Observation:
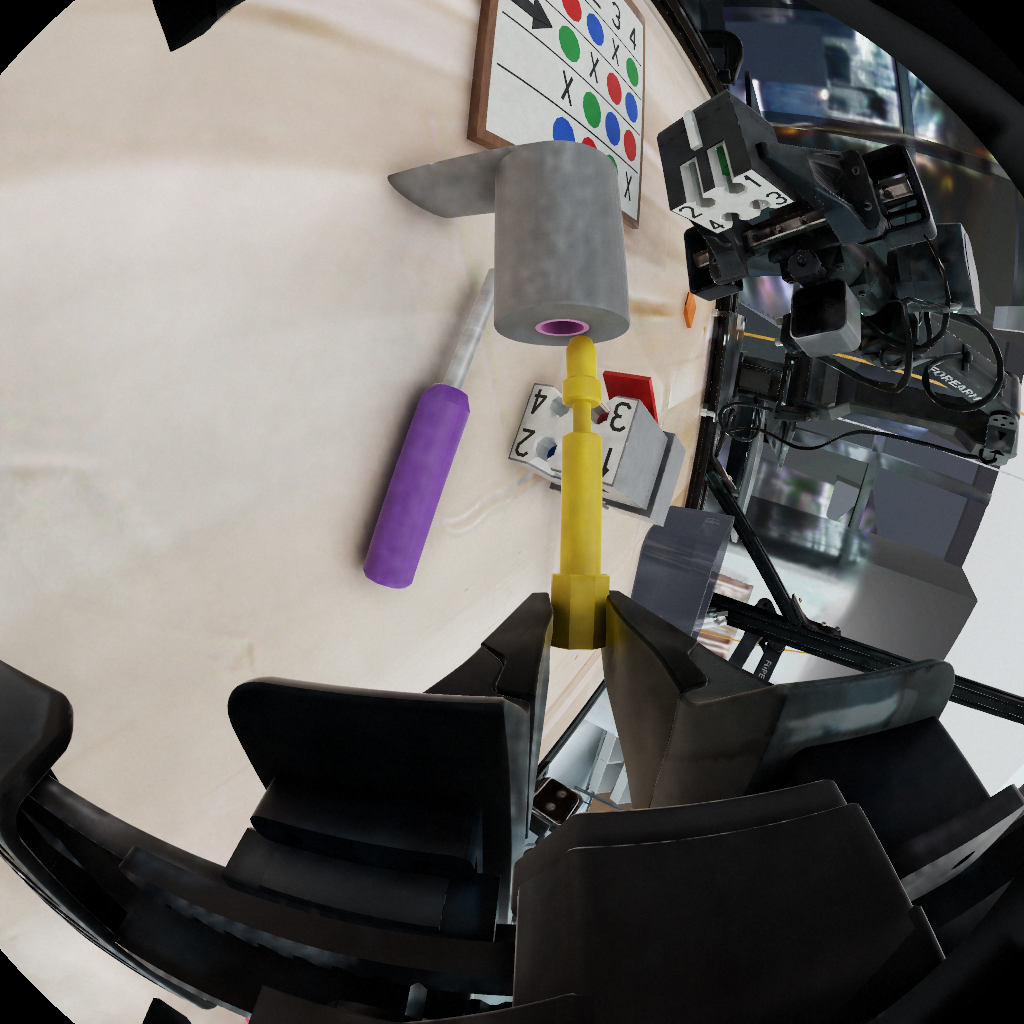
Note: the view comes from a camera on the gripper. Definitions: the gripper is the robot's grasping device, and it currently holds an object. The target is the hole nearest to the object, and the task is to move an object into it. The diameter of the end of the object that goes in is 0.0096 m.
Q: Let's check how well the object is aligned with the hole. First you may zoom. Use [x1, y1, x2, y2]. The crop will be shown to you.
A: [480, 290, 690, 500]
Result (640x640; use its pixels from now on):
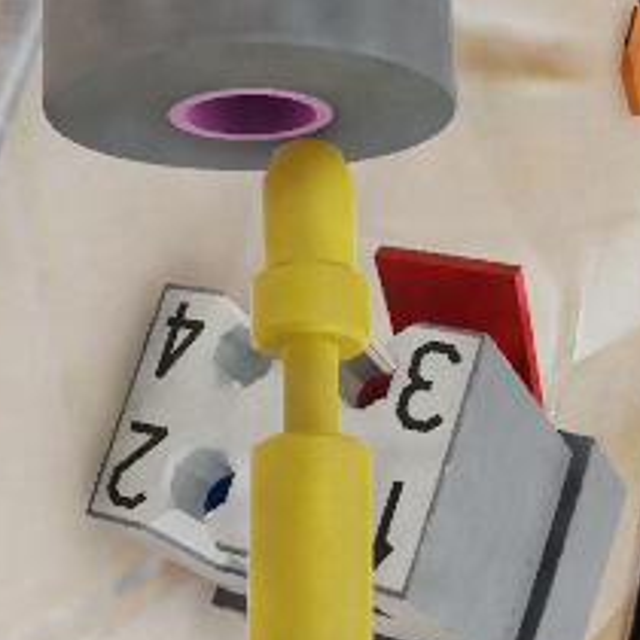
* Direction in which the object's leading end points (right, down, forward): [0.03, -1.00, 0.08]
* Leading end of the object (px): [307, 150]
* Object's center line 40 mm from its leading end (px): [309, 630]
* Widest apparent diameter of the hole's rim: 132 px
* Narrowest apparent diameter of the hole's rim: 41 px

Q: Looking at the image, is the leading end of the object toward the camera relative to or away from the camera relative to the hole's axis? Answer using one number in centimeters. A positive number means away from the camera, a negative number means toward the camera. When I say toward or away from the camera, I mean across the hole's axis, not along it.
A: 0.33

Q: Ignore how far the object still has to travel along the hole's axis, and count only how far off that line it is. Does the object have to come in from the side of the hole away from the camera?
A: Yes
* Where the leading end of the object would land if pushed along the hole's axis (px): [306, 127]

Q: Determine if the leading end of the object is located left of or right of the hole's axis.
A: Right

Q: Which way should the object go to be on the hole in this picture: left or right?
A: left

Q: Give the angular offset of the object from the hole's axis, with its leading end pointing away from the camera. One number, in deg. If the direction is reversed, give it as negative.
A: 9

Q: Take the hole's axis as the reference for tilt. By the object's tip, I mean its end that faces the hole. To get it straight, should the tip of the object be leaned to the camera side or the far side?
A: Lean it 9° to the camera side.
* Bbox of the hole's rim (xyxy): [184, 94, 316, 135]
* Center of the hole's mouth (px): [250, 115]
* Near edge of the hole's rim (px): [248, 94]
